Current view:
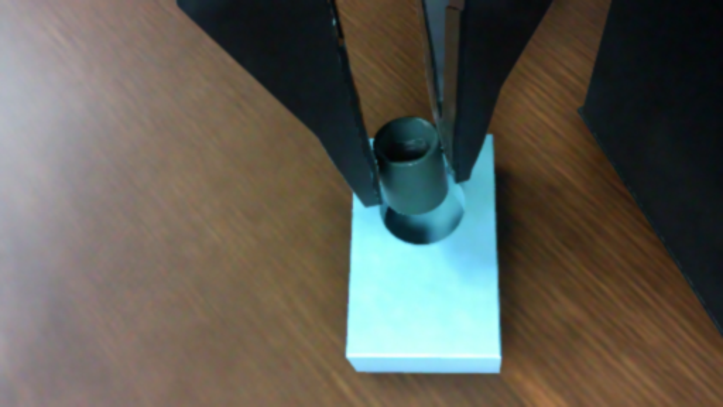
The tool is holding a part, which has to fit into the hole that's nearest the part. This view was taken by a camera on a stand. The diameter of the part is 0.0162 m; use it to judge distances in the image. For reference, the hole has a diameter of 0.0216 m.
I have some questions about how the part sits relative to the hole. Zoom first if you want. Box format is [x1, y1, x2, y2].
[330, 110, 530, 310]
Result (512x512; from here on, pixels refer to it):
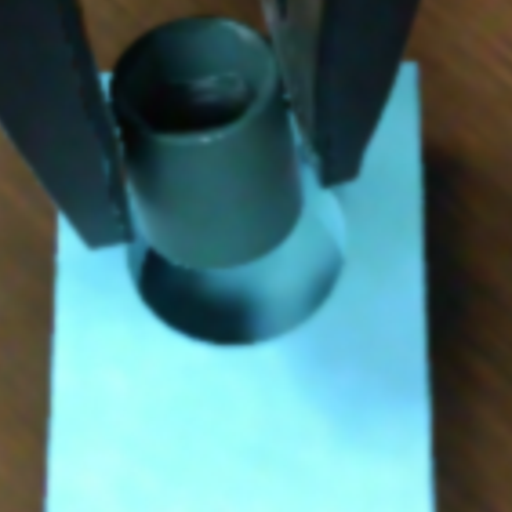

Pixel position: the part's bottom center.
[221, 207]

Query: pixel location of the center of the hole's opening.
[234, 242]

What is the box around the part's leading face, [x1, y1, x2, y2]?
[138, 144, 304, 273]

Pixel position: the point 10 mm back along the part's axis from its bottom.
[207, 139]

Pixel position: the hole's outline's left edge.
[125, 261]

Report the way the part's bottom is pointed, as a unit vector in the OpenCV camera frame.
[0.18, 0.62, 0.77]

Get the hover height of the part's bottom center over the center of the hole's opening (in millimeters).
3.3

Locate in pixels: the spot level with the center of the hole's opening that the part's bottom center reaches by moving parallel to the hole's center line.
[223, 221]

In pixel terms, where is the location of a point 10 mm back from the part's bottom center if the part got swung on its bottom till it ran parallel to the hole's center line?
[212, 162]

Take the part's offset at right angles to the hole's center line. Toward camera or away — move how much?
2.4 mm toward the camera.

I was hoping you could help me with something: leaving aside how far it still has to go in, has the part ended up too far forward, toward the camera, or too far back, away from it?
back

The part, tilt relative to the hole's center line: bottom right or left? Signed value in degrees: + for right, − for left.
0.9

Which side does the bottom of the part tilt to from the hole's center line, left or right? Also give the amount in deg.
0.9 degrees right

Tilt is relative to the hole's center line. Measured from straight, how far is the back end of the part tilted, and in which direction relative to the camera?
15.2°, away from the camera
